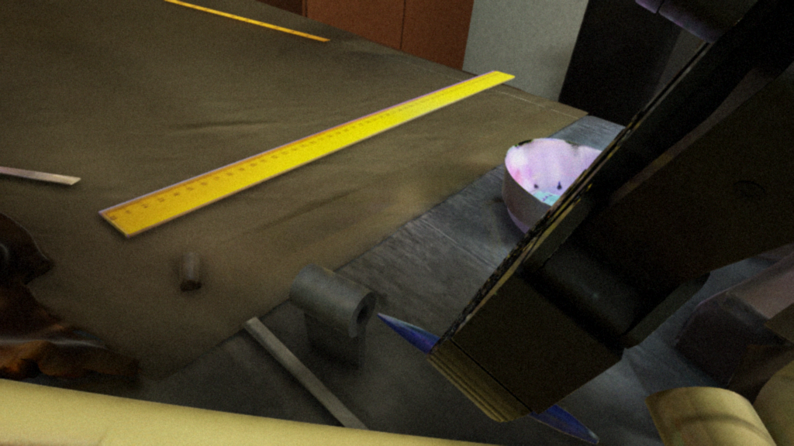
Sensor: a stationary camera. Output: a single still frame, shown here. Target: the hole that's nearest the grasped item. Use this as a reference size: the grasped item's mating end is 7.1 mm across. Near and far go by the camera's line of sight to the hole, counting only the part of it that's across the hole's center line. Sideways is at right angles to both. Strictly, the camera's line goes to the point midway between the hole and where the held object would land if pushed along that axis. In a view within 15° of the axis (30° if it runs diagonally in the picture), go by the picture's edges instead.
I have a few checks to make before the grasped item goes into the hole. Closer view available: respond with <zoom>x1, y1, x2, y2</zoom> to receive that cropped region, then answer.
<zoom>320, 240, 450, 370</zoom>
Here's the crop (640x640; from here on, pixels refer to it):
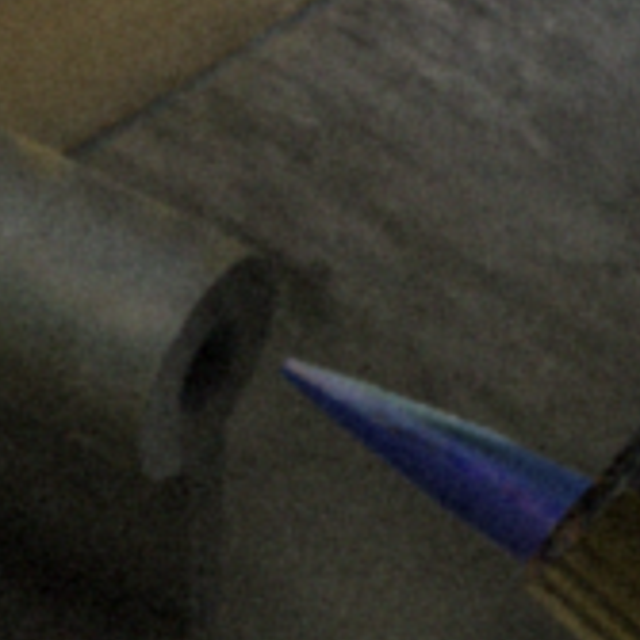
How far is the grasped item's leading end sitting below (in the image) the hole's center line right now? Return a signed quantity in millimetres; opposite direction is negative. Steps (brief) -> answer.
Leading end at [284, 365], hole at [210, 367]
Gap along the axis ≈ 6.3 mm
Pushed straight in, it lands at [218, 332]
Its miss has a component of 34.5 px up in the image
Scale that way ≈ 12.48 px/mm
Offset = 34.5 / 12.48 = 2.8 mm
So: -2.8
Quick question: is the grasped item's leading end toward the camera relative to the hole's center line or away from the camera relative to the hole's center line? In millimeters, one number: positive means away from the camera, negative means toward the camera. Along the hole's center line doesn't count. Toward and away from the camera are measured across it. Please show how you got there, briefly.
Leading end at [284, 365], hole at [210, 367]
Gap along the axis ≈ 6.3 mm
Pushed straight in, it lands at [218, 332]
Its miss has a component of 8.5 px toward the camera
Scale that way ≈ 4.41 px/mm
Offset = 8.5 / 4.41 = 1.9 mm
So: -1.9
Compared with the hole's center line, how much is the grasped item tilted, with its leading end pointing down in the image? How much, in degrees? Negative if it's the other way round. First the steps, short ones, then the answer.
Leading end at [284, 365]
20 mm back along its center line: [495, 487]
If it were straight, that would be at [503, 477]
The difference has a component of 12.2 px down in the image
At about 13.29 px/mm, that's 12.2 / 13.29 = 0.9 mm
Its tail end leans asin(0.9 / 20) = 3° that way, so its leading end points up in the image
So: -3
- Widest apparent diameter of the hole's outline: 110 px
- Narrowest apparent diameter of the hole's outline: 39 px
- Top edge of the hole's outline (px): [235, 318]
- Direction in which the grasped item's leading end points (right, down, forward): [-0.82, -0.38, 0.42]
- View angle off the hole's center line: 69 degrees
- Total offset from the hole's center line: 3.4 mm
